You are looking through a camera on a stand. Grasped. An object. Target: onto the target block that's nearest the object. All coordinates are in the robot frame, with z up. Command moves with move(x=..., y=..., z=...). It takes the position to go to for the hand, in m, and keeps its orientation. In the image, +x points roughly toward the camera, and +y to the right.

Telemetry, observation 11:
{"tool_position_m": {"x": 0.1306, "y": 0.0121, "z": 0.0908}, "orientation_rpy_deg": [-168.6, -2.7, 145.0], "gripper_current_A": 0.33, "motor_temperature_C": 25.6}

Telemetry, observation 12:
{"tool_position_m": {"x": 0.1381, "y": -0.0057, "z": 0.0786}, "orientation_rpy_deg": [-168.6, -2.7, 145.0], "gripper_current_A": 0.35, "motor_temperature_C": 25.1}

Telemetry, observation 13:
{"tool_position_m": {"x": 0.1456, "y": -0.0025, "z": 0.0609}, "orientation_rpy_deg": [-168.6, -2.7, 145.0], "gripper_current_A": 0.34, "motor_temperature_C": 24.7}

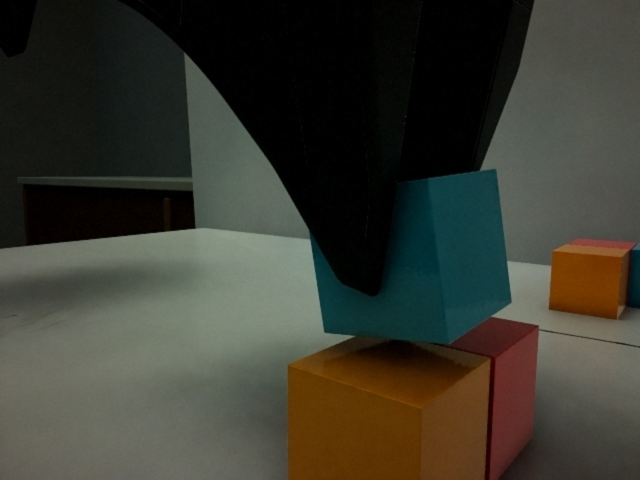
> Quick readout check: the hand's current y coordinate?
-0.0025 m

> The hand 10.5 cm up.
move(x=0.1456, y=-0.0025, z=0.1659)
